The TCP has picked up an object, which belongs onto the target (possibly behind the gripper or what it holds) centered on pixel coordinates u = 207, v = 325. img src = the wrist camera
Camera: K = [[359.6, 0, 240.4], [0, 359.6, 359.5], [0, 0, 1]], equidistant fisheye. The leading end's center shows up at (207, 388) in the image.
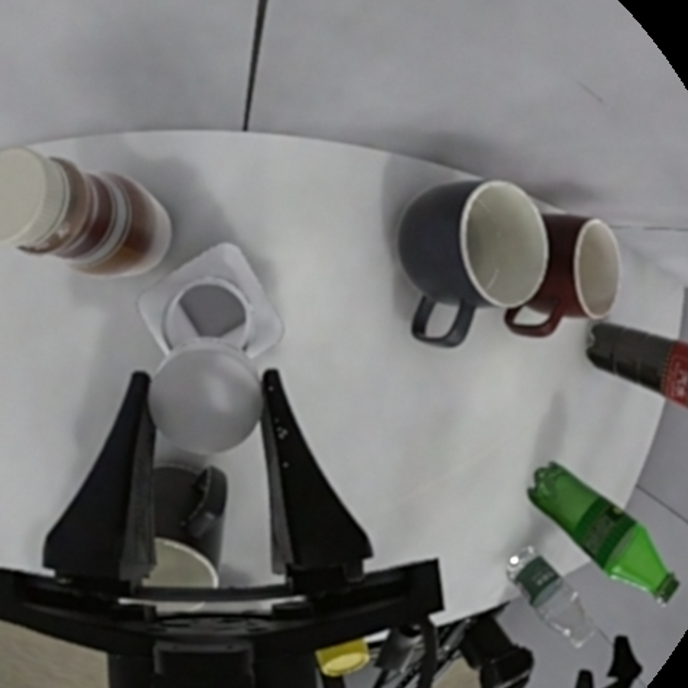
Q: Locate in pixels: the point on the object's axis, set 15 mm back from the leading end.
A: (205, 403)
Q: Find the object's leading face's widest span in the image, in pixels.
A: 105 px
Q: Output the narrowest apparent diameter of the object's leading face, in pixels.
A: 98 px
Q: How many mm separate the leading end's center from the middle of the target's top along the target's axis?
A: Unclear from nearly end-on: roughly 0 to 12 mm. A side view would help.
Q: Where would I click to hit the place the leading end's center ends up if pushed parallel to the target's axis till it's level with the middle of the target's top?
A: (208, 385)
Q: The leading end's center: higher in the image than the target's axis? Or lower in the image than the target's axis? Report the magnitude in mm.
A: lower, 24.4 mm
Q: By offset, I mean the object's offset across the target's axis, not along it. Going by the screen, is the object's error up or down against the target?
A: The error is down on the screen.
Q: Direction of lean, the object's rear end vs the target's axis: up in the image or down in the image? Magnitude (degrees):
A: down, 1 deg
